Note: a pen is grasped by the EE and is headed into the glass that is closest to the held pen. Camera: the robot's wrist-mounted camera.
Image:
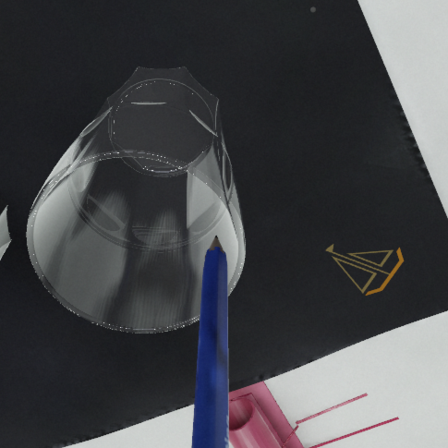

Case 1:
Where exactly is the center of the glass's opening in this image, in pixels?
x=135, y=250
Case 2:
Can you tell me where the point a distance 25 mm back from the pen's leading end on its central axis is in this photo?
x=215, y=271
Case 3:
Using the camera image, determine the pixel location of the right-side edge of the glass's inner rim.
x=238, y=263
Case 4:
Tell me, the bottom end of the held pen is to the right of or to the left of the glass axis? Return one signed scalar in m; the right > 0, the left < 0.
0.0274
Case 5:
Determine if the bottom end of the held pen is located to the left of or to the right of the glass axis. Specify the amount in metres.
right, 0.0274 m
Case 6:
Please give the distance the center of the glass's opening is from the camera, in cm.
23.1 cm
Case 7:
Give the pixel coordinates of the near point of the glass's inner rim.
x=143, y=158
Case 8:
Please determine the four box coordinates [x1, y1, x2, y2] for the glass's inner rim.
[32, 157, 238, 329]
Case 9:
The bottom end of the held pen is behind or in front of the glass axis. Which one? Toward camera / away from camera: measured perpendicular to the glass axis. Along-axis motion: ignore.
in front
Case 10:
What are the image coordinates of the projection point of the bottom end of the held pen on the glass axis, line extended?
x=134, y=254
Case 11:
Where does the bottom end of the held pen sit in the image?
x=216, y=235
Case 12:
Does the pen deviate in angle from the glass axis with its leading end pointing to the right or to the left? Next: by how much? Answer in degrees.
right, 0.9 deg
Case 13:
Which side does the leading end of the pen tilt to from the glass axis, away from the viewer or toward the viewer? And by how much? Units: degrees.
away, 7.1 deg
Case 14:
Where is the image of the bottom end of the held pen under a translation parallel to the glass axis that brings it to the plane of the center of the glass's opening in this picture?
x=216, y=231
